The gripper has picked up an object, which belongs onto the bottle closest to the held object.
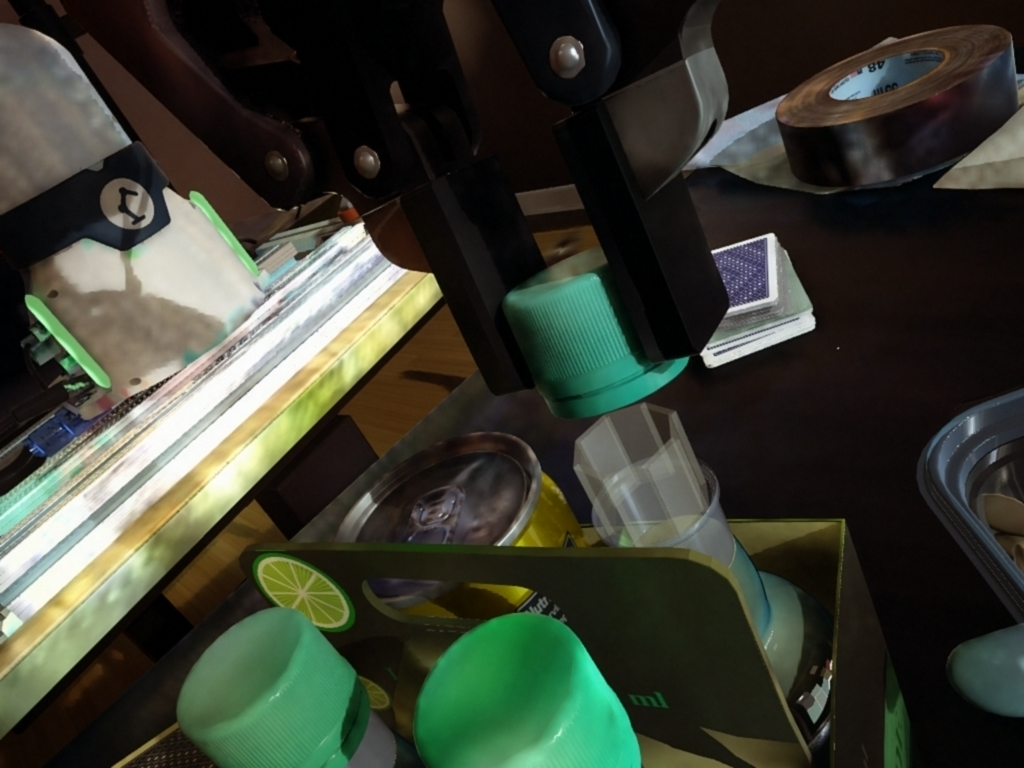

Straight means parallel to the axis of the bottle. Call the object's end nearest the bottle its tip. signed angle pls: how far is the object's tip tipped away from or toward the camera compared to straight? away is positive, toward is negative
-13°
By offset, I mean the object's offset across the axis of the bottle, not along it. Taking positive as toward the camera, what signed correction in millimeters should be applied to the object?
-0.9 mm
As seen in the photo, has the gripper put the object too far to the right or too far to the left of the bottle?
It has put it too far to the right.
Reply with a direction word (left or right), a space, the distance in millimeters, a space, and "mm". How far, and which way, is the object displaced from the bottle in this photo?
right 3.3 mm
